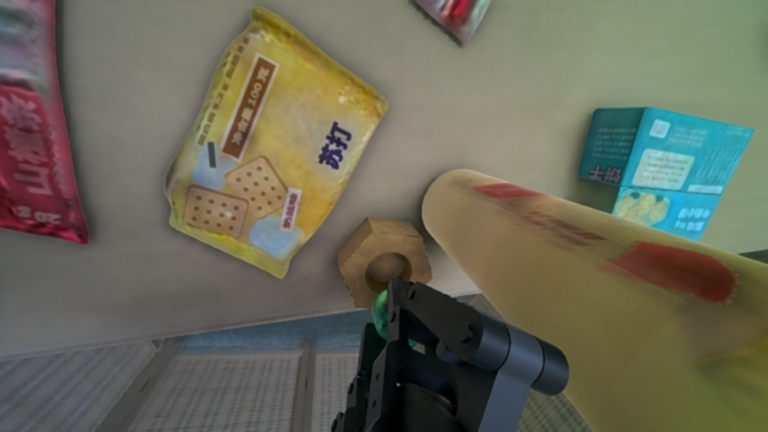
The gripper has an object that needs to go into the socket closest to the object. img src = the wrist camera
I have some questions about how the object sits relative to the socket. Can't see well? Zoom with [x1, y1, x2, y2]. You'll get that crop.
[340, 230, 450, 340]
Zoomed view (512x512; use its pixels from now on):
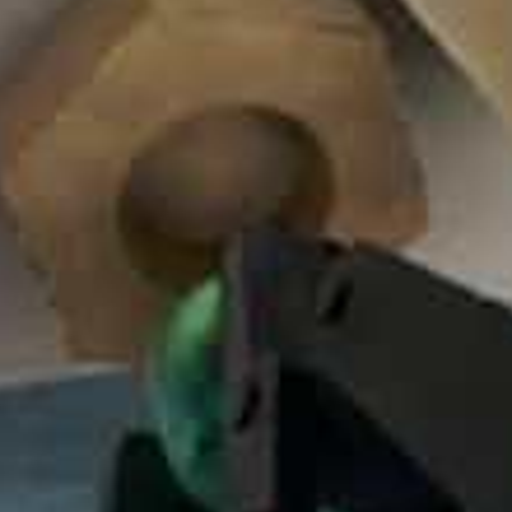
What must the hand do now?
Move the object 4.7 mm right and 11.1 mm towards the camera. Then guide it straight in.
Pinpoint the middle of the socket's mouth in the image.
[227, 203]
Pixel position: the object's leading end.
[251, 352]
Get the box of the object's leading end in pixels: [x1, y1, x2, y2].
[146, 261, 353, 438]
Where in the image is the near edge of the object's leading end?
[219, 270]
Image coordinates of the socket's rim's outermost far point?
[259, 290]
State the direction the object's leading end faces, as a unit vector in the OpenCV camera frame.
[-0.20, -0.33, 0.92]
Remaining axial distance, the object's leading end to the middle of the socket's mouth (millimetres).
21.4 mm
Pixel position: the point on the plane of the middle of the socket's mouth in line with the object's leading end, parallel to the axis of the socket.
[221, 268]
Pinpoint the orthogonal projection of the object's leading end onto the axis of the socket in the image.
[259, 282]
